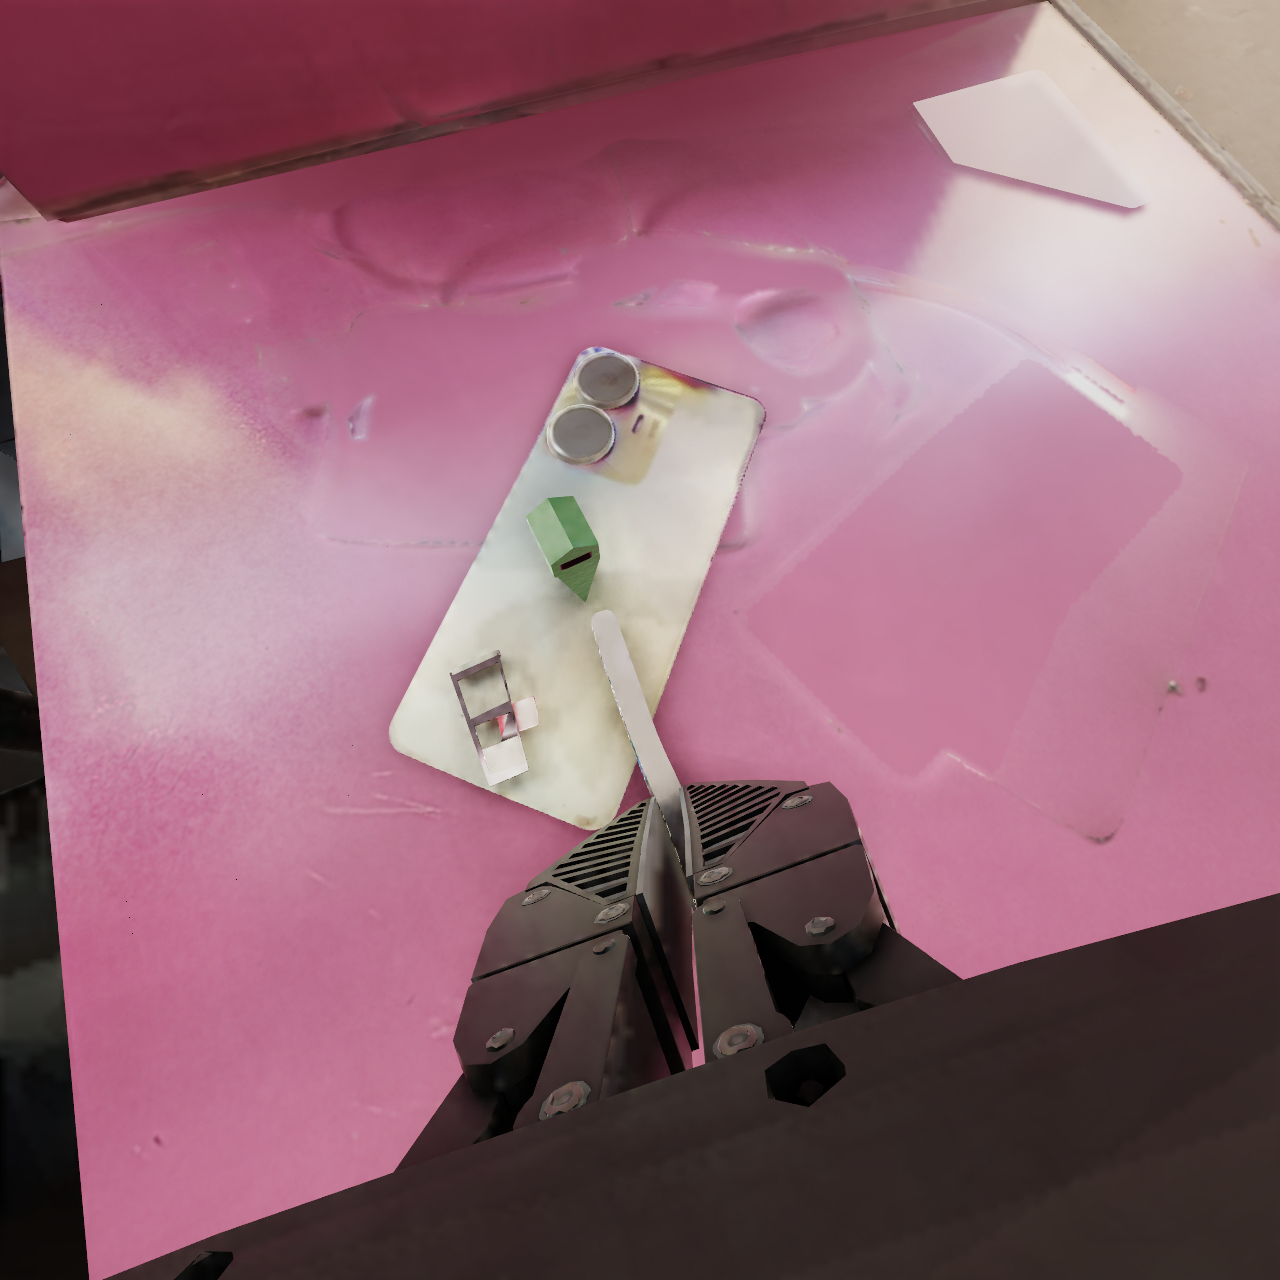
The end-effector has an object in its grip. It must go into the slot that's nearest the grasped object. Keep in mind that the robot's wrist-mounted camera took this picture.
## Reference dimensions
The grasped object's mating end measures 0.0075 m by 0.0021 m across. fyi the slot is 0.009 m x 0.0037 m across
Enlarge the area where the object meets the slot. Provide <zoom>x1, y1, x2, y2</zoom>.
<zoom>520, 480, 740, 700</zoom>
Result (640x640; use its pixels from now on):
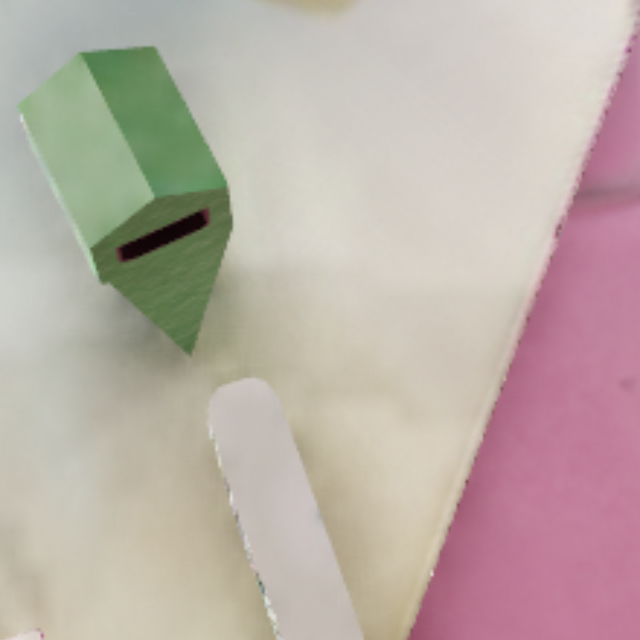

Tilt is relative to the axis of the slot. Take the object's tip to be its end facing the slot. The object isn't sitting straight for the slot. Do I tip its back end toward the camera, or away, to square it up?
Toward

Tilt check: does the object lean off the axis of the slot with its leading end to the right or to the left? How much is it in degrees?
7.2 degrees right

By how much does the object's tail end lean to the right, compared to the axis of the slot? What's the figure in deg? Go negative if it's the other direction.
-7.2

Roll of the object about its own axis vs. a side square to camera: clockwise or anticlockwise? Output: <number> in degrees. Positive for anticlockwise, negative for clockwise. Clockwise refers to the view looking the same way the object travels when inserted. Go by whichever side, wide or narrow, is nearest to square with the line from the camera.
-9.4

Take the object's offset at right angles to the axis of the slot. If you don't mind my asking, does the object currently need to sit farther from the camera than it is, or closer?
closer

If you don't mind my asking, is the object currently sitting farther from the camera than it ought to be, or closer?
farther

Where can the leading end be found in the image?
(234, 384)

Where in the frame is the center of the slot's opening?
(163, 236)

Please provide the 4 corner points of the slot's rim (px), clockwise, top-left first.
(118, 247), (204, 209), (207, 225), (123, 263)

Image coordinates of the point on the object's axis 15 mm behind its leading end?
(286, 531)

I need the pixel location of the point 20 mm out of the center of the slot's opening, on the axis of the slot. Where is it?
(253, 410)

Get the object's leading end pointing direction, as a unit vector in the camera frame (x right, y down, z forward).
[-0.34, -0.92, 0.18]

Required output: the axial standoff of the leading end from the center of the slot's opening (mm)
16

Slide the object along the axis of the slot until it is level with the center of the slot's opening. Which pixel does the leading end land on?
(163, 248)

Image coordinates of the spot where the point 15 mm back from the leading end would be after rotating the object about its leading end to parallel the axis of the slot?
(303, 520)
